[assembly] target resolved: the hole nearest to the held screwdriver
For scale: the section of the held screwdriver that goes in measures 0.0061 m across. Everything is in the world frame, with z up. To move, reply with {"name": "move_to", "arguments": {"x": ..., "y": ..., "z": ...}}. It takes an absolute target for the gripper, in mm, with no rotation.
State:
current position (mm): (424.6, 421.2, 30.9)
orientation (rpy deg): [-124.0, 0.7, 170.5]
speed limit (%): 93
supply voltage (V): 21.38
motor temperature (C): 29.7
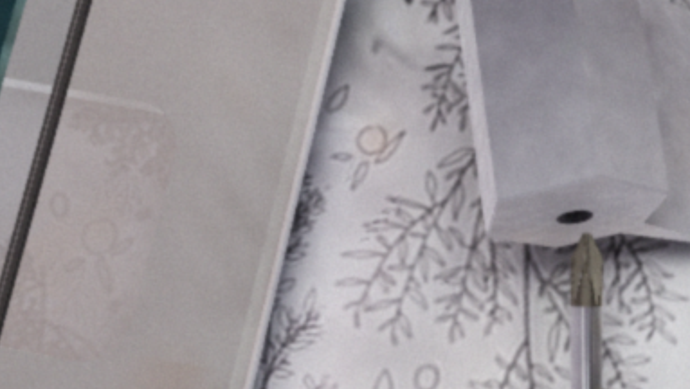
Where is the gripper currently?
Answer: (424.6, 421.2, 30.9)
